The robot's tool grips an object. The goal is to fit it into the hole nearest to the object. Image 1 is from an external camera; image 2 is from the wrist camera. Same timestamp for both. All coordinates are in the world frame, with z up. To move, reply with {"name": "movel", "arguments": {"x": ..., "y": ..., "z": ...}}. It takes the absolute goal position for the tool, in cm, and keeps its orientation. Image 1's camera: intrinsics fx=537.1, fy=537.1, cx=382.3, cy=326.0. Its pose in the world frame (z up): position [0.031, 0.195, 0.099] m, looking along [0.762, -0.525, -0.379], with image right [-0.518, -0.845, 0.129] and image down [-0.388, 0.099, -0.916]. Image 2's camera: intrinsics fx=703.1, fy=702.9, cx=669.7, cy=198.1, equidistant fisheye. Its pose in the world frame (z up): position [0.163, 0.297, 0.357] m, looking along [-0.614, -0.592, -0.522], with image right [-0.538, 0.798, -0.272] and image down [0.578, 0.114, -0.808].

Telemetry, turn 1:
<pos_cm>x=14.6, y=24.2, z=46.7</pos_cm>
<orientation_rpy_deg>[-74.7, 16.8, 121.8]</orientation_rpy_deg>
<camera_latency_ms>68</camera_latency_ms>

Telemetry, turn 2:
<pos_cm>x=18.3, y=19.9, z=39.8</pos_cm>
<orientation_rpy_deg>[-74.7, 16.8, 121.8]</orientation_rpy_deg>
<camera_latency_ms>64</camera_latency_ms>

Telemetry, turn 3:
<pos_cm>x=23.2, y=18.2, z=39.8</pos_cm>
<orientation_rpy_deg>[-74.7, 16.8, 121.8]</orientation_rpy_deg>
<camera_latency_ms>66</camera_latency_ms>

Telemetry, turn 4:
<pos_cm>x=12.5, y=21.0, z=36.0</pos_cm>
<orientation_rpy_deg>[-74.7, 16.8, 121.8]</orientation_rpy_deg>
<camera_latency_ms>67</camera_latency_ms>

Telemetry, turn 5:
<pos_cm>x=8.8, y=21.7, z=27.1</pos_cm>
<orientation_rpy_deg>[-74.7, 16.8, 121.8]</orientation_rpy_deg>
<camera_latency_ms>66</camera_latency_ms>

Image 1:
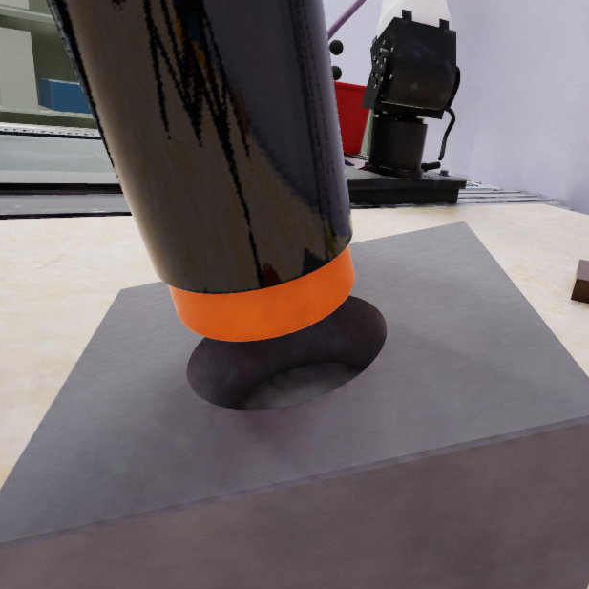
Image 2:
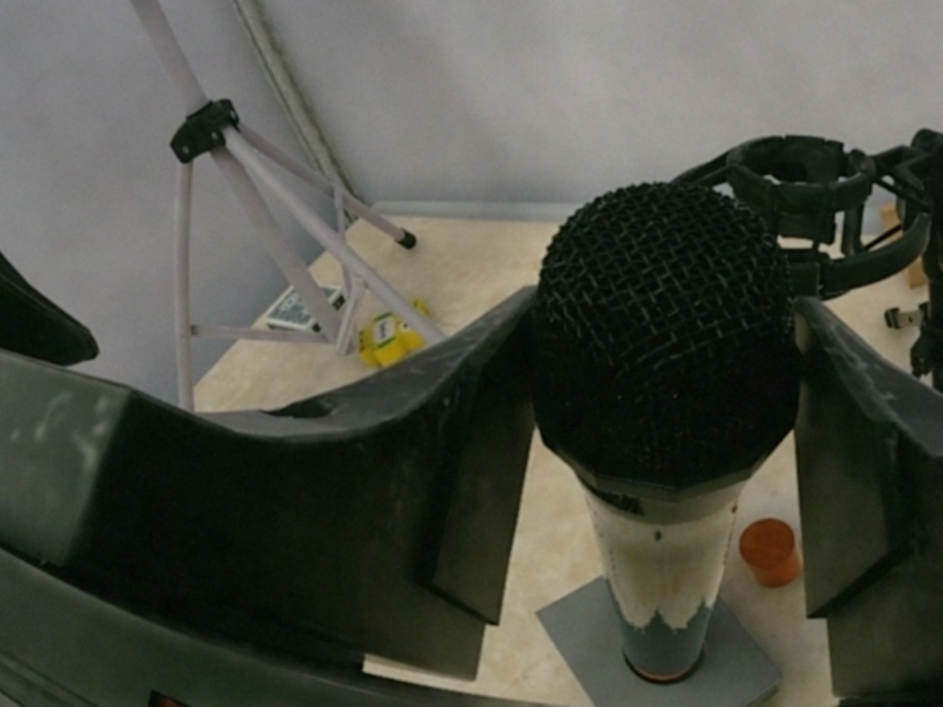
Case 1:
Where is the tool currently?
x=8.8, y=21.7, z=27.1
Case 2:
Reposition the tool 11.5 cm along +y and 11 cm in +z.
{"name": "movel", "arguments": {"x": 8.8, "y": 33.2, "z": 38.1}}
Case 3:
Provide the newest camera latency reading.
66 ms
